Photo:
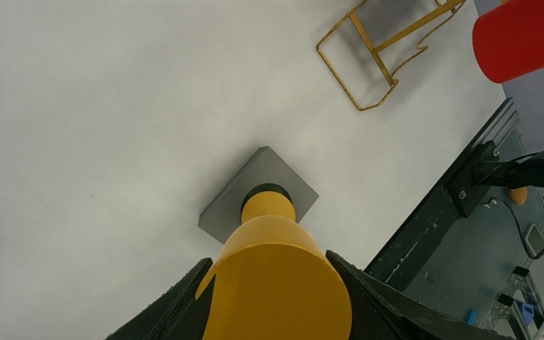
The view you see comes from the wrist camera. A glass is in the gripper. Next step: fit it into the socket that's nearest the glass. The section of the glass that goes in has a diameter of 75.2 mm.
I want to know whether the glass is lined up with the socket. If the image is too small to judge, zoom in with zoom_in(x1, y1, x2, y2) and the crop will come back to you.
zoom_in(180, 70, 450, 340)
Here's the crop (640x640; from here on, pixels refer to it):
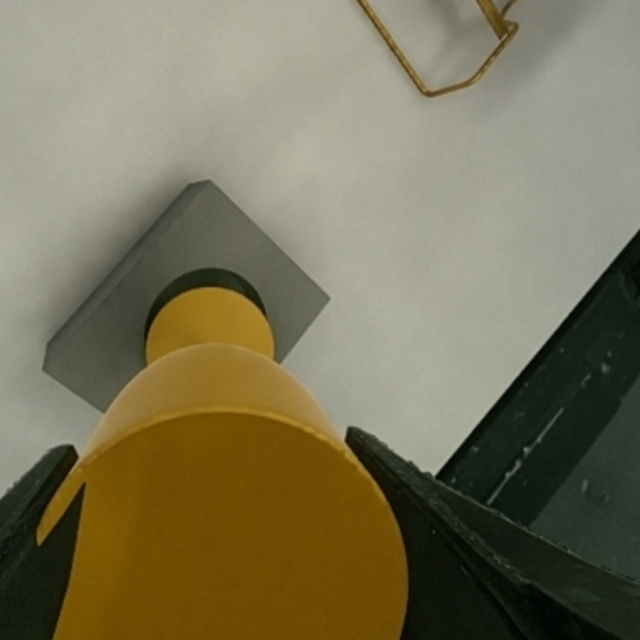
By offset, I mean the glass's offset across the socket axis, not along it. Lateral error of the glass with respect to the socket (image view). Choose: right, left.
Left
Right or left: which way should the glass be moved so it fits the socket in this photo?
right
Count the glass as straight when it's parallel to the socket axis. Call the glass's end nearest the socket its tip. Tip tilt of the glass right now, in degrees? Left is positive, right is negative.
-16.7°
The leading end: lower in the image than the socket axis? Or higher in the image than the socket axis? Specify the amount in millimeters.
lower, 7.0 mm
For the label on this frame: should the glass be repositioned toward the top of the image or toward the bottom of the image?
Top
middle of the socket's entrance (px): [208, 331]
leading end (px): [210, 349]
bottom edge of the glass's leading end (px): [210, 412]
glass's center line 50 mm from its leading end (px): [211, 383]
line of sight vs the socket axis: 23.3°
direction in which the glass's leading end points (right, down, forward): [-0.03, -0.06, 1.00]
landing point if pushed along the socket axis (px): [203, 342]
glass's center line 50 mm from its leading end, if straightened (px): [241, 381]
